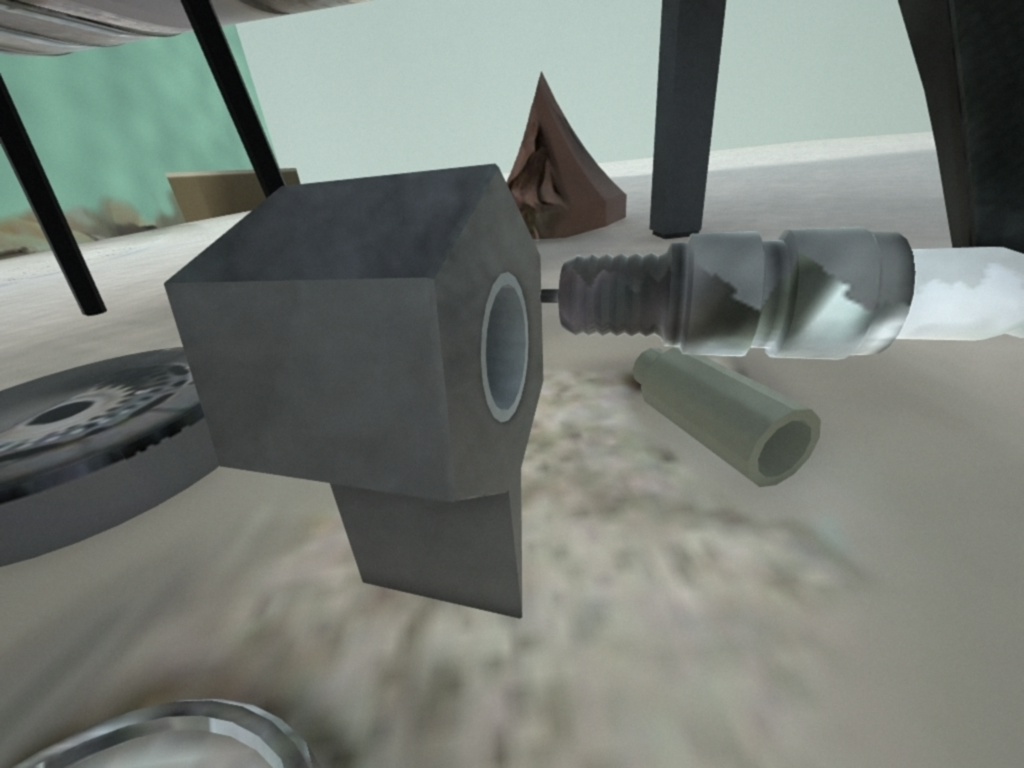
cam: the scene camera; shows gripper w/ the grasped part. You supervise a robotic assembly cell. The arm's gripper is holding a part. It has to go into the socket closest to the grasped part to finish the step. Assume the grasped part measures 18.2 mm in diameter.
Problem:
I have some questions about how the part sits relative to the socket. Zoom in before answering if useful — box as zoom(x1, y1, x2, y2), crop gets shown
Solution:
zoom(320, 50, 900, 630)
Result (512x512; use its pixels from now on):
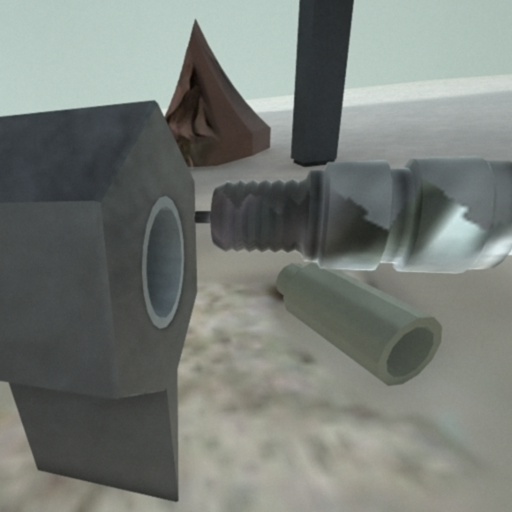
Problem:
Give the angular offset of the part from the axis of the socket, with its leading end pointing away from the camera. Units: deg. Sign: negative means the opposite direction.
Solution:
0
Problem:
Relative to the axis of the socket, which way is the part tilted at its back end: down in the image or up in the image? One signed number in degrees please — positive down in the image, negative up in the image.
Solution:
0
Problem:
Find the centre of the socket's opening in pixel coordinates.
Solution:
(166, 263)
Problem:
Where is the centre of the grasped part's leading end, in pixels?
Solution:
(193, 217)
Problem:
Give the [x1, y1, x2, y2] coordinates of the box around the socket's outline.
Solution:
[146, 206, 181, 318]
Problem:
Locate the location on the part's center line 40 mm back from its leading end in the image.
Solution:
(430, 216)
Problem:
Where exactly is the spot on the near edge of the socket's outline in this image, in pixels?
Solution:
(146, 266)
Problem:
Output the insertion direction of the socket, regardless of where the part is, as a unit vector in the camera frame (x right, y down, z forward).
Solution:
[-0.95, -0.06, 0.30]
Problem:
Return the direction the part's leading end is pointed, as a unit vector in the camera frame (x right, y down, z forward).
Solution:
[-0.95, -0.06, 0.30]
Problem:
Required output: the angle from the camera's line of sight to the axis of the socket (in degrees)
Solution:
72°
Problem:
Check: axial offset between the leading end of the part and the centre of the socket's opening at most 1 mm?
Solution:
No
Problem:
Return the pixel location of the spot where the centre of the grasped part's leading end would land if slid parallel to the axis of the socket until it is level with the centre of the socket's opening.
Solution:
(168, 217)
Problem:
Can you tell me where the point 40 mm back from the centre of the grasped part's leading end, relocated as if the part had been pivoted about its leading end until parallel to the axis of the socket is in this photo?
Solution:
(430, 215)
